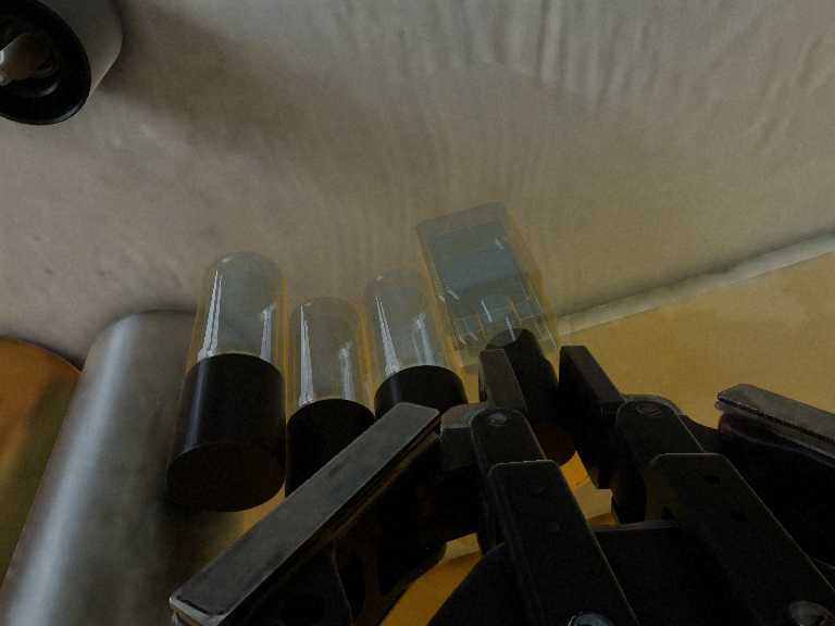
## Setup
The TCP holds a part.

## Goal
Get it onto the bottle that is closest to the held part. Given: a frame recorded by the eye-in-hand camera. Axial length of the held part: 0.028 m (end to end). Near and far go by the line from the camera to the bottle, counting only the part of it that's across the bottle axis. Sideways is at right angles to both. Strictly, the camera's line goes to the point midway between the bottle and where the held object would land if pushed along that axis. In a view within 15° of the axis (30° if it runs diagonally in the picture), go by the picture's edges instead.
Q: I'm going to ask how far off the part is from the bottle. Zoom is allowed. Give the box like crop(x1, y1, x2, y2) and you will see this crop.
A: crop(410, 290, 640, 520)
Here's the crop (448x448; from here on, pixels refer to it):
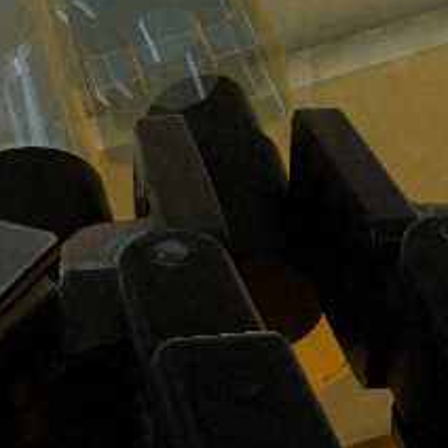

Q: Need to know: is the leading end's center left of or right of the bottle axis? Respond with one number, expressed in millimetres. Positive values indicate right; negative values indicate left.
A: 0

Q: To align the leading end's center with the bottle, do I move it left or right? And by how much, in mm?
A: 0 mm

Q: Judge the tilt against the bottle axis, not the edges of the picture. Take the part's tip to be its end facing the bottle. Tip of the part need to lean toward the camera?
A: Yes

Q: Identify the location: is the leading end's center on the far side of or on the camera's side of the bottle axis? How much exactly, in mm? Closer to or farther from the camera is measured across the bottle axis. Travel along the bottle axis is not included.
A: Far side, 3 mm

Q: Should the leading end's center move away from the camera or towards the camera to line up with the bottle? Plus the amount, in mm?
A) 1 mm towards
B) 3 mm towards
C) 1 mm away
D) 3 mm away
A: B

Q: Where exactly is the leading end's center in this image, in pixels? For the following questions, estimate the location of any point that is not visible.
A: [219, 172]

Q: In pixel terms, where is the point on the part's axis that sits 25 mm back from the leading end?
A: [252, 299]

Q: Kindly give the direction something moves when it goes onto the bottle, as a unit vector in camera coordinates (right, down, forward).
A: [-0.16, -0.63, 0.76]

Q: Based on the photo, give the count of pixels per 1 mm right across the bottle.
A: 6.2

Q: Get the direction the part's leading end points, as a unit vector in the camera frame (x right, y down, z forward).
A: [-0.04, -0.61, 0.79]

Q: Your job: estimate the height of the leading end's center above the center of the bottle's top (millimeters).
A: 18 mm
